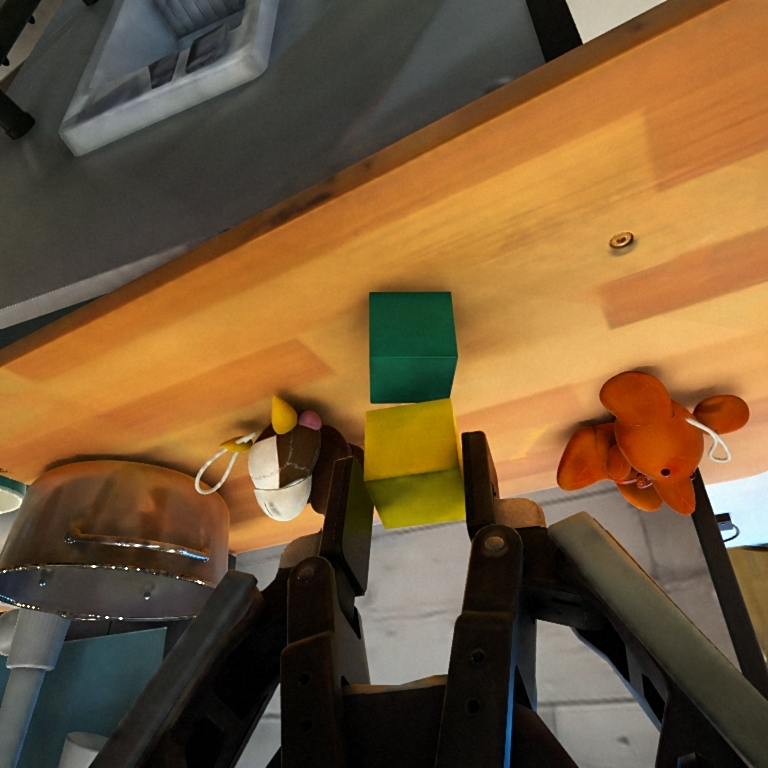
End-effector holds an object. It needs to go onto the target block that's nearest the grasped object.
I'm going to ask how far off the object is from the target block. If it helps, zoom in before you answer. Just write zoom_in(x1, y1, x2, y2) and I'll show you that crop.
zoom_in(340, 340, 560, 560)
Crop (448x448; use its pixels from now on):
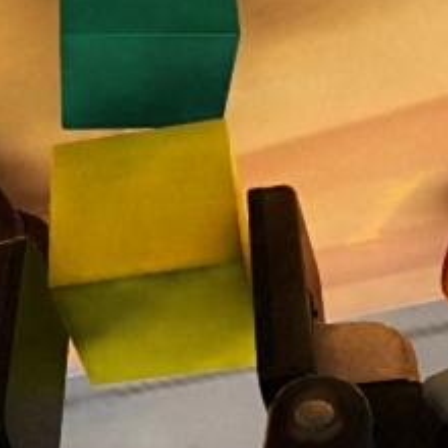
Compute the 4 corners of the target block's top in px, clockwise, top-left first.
(58, 36), (242, 35), (223, 130), (60, 131)
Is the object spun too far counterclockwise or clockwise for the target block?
Counterclockwise
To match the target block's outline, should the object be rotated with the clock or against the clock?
with
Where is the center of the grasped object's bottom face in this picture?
(153, 185)
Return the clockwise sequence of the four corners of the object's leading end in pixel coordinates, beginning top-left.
(50, 143), (225, 115), (248, 224), (89, 247)
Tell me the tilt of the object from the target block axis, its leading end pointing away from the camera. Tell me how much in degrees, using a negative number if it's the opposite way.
12
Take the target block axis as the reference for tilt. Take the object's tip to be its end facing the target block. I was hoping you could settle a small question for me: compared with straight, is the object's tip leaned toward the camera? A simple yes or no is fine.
No
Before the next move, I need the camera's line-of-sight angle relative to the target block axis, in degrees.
57 degrees
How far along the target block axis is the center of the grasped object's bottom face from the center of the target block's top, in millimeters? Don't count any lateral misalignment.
13.1 mm
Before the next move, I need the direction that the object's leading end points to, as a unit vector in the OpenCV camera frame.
[-0.01, -0.71, 0.71]
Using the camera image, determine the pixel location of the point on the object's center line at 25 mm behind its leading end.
(160, 307)
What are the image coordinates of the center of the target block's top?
(146, 86)
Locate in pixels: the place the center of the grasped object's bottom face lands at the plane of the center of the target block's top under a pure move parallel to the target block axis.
(150, 121)
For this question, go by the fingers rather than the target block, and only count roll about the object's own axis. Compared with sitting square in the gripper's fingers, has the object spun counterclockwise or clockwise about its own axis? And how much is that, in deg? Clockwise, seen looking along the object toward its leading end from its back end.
Clockwise, 5 degrees
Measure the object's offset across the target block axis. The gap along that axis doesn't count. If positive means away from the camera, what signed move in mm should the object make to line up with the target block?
-11.4 mm
